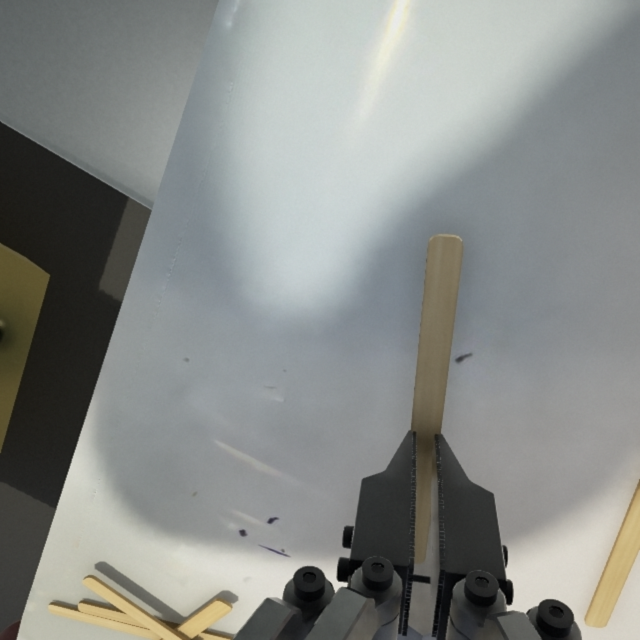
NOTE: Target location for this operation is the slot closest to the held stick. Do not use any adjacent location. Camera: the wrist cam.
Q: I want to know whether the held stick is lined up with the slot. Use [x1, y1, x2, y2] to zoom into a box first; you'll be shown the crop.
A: [340, 490, 460, 610]
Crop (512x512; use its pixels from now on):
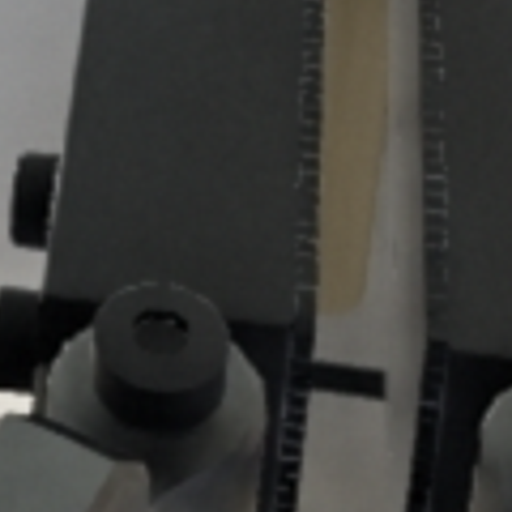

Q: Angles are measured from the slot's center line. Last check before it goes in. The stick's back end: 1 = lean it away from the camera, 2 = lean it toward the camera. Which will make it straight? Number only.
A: 2

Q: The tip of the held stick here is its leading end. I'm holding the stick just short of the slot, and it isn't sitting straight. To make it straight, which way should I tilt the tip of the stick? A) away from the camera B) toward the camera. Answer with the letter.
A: A

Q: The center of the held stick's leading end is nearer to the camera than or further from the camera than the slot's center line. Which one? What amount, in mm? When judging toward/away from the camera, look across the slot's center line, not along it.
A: Further, 0.3 mm
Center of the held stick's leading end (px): [305, 303]
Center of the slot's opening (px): [360, 382]
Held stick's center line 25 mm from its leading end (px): [331, 61]
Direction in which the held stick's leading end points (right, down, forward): [-0.01, 0.89, 0.46]
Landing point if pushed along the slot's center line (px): [297, 365]
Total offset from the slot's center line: 5.0 mm
